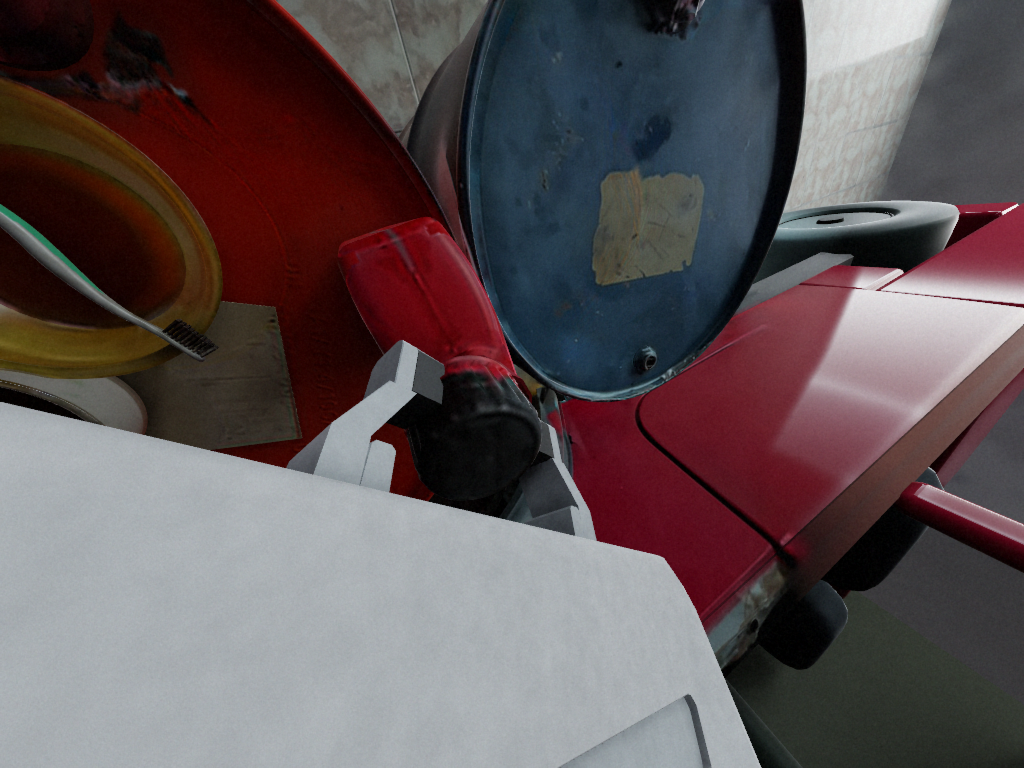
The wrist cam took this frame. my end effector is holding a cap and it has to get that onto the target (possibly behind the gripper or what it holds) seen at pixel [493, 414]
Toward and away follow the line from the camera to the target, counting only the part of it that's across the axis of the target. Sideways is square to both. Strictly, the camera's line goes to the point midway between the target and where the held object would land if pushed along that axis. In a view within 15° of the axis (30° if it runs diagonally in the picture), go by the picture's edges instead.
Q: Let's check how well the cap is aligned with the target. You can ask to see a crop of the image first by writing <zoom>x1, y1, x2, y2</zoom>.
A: <zoom>300, 230, 620, 550</zoom>
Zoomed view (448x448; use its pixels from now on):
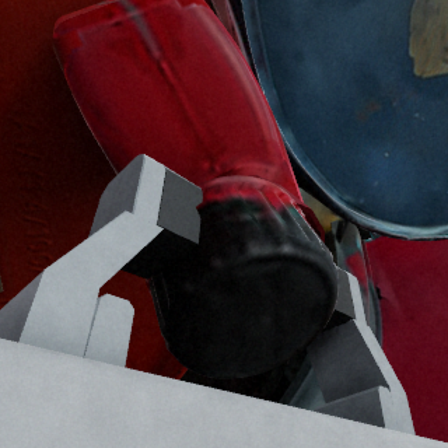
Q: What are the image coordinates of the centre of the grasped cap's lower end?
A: (228, 251)
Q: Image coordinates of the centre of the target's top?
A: (270, 258)
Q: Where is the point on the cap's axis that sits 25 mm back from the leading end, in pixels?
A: (258, 311)
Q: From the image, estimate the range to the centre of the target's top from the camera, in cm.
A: 13.0 cm
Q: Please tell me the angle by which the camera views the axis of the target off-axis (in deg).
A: 38°
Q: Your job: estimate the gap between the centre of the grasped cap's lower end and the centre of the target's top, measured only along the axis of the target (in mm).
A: 5 mm
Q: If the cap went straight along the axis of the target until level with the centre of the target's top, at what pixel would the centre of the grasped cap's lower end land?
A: (223, 243)
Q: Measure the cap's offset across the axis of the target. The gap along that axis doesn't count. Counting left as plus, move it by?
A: -8 mm
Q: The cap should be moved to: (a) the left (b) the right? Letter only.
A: b
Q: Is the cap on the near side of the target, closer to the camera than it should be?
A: Yes
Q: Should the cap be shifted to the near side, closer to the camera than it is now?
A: No
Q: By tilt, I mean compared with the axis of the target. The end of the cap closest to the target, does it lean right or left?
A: It leans right.
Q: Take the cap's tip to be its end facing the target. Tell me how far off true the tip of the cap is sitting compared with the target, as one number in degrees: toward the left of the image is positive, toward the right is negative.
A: -6°
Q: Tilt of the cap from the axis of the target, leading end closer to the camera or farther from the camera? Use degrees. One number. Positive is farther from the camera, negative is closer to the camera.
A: -3
